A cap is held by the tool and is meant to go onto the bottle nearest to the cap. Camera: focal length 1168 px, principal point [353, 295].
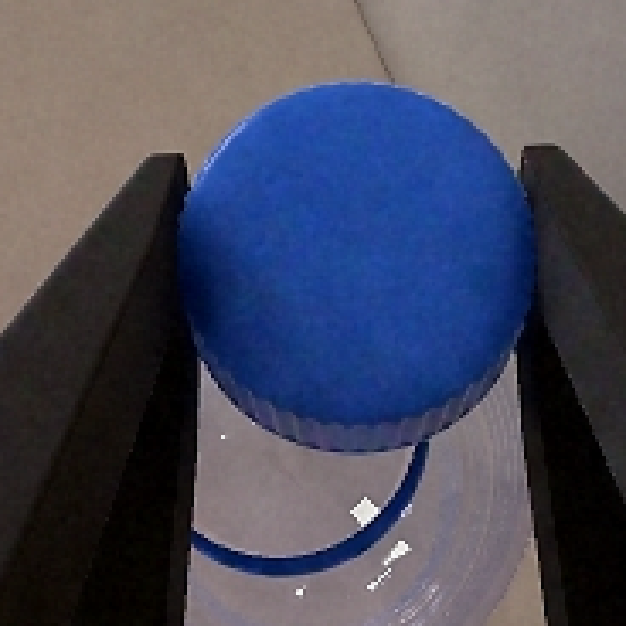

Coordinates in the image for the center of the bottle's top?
[278, 413]
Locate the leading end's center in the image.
[355, 287]
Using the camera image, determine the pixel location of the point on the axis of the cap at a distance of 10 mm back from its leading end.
[356, 253]
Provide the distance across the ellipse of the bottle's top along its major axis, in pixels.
284 px
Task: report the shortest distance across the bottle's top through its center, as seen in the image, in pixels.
276 px
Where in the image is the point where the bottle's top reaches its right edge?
[420, 413]
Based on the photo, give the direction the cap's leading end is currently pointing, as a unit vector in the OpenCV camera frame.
[-0.01, 0.27, 0.96]
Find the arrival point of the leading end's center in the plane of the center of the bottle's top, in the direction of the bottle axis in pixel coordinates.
[353, 302]
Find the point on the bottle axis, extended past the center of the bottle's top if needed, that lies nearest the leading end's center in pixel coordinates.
[275, 405]
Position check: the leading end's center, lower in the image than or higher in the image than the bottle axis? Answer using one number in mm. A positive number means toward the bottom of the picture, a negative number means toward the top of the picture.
-10.4
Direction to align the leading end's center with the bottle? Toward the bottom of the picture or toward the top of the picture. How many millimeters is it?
Down, 10.4 mm
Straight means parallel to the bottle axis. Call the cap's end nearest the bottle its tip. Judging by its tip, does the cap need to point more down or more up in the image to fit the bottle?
up
